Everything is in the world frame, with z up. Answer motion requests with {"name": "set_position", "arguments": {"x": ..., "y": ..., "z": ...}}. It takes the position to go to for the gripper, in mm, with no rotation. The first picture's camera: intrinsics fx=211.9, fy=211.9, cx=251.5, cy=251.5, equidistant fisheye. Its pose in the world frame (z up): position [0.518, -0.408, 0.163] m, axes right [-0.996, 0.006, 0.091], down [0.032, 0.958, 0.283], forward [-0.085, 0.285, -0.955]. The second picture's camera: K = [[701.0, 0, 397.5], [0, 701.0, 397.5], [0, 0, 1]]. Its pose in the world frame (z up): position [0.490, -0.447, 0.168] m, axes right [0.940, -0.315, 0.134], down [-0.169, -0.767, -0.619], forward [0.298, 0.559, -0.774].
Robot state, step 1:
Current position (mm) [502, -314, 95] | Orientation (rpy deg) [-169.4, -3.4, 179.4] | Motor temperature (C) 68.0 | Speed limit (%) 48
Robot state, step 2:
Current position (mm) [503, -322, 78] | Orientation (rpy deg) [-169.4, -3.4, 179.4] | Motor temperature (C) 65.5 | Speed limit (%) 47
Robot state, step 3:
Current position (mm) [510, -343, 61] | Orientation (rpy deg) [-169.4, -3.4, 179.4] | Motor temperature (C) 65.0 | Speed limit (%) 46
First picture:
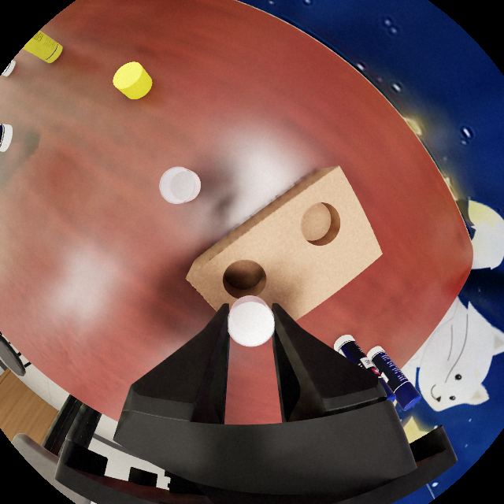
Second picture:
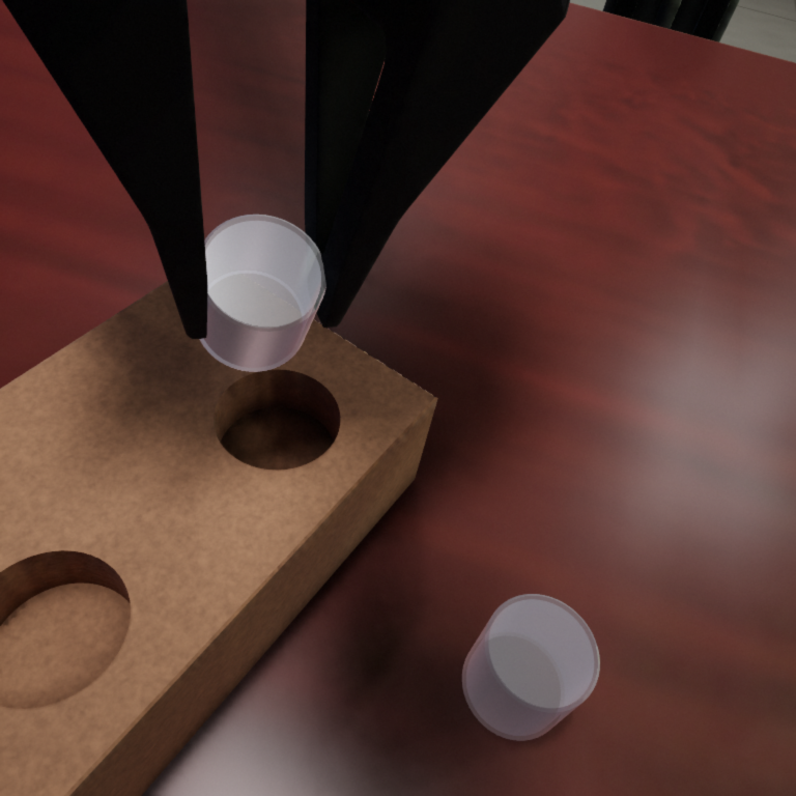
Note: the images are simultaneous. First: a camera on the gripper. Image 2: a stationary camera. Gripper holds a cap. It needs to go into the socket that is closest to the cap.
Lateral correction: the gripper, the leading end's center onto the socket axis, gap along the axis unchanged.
{"name": "set_position", "arguments": {"x": 512, "y": -361, "z": 61}}
